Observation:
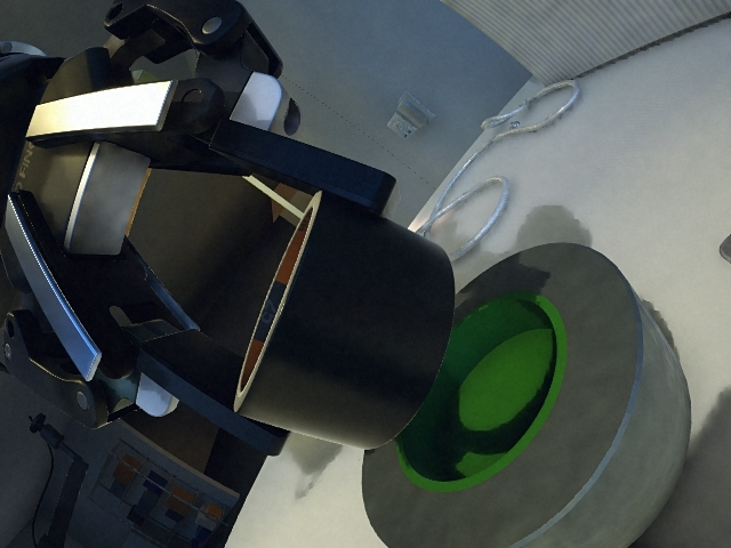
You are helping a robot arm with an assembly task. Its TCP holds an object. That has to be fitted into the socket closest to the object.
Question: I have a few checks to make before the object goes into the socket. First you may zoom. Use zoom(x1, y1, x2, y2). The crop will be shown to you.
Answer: zoom(220, 98, 670, 548)
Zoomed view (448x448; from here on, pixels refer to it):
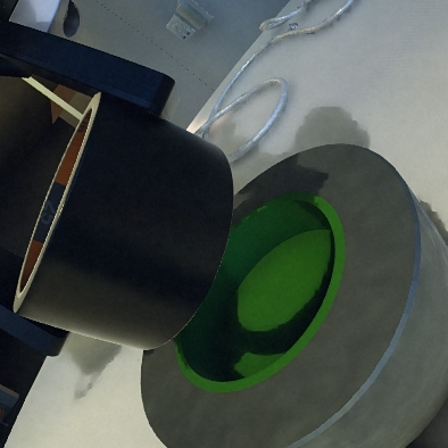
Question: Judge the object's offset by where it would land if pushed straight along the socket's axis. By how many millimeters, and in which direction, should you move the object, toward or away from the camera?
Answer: 3.2 mm away from the camera
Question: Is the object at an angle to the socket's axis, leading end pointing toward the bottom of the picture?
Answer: no
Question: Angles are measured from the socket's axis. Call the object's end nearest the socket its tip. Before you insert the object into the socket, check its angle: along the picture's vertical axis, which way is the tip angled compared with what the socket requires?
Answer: Up
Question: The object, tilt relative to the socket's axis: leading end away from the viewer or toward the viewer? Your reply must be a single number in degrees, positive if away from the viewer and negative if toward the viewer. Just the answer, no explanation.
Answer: 4
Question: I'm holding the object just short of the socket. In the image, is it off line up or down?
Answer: down
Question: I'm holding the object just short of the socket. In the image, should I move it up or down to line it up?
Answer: up
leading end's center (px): (165, 242)
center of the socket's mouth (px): (248, 284)
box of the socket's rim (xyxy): [181, 200, 334, 381]
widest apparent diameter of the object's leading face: 218 px
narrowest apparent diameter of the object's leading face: 94 px
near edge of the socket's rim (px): (310, 323)
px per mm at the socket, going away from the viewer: 2.3
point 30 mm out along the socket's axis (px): (153, 219)
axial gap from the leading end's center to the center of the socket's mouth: 25.8 mm
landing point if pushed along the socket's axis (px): (248, 297)
